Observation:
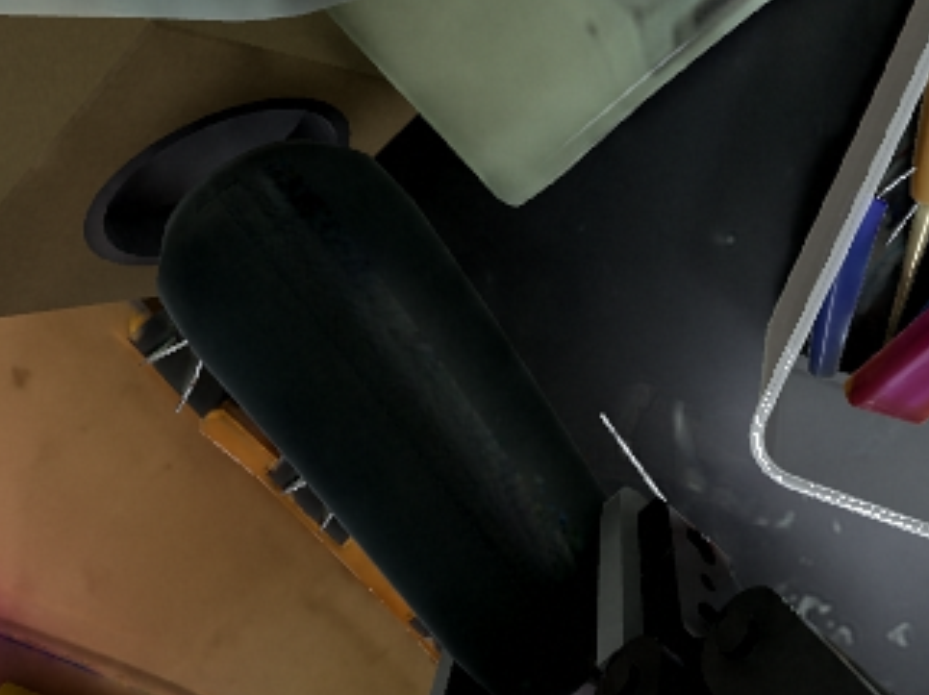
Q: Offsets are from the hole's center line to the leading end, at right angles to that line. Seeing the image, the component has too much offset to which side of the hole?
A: The right
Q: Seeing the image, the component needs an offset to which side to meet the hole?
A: The left
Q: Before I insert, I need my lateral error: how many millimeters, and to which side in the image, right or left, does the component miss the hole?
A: 3 mm, right
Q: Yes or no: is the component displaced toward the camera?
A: Yes
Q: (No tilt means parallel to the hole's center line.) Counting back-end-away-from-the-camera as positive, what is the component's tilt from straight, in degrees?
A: -7.5 degrees
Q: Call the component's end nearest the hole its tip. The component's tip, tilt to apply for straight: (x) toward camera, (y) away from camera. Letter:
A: x
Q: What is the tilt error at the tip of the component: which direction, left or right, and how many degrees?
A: Left, 3.6°
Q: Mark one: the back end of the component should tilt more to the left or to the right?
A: left
